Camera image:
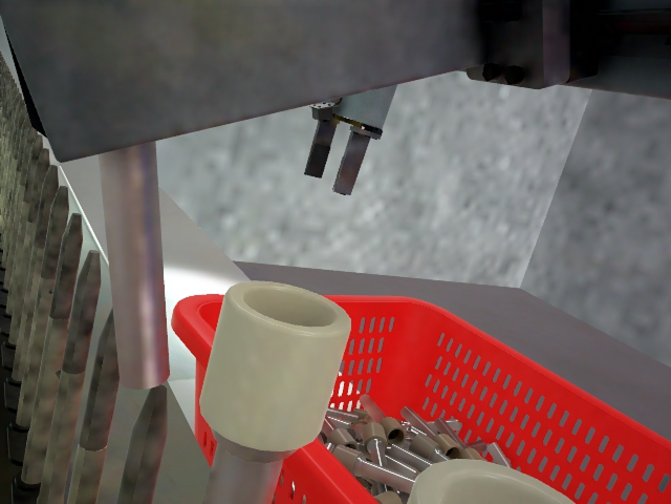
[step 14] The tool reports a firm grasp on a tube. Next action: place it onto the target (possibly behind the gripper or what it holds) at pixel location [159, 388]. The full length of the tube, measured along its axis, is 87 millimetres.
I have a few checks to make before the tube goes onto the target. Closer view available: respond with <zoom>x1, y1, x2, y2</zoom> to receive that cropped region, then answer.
<zoom>60, 270, 220, 430</zoom>
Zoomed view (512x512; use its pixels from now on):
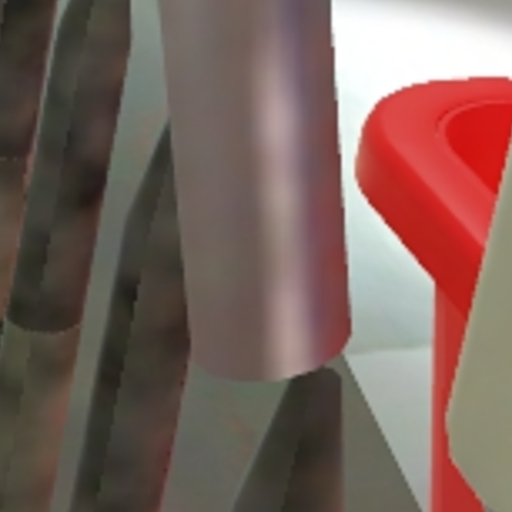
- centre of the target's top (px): [317, 378]
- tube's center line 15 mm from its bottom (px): [258, 168]
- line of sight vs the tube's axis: 59°
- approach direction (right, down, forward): [-0.26, 0.94, 0.24]
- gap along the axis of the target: 3 mm
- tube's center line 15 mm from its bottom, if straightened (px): [308, 166]
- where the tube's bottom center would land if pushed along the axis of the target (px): [265, 369]
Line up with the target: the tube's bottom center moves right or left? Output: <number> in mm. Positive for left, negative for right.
-4
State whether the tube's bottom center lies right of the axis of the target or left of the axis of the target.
left
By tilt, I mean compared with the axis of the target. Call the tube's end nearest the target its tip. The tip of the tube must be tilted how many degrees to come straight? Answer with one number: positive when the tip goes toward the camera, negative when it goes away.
+3°
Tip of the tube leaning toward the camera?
No
